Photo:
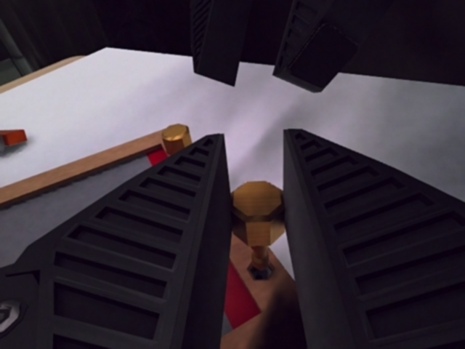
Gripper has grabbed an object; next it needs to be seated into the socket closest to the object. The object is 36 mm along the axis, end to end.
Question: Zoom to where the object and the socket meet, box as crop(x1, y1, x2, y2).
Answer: crop(210, 210, 310, 310)
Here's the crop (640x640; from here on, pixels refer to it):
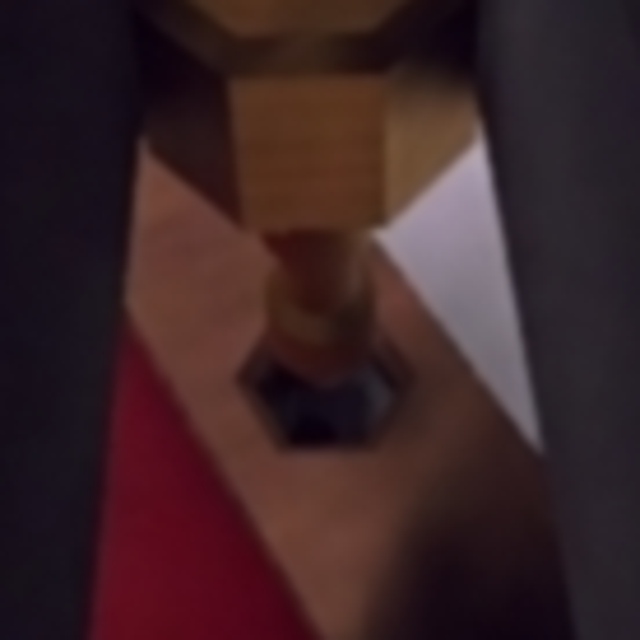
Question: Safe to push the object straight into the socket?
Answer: Yes. It's lined up and straight, so push it straight in.
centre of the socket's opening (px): [325, 377]
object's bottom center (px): [324, 368]
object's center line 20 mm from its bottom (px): [312, 152]
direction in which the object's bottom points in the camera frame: [0.10, 0.74, 0.67]
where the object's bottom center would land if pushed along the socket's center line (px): [325, 376]
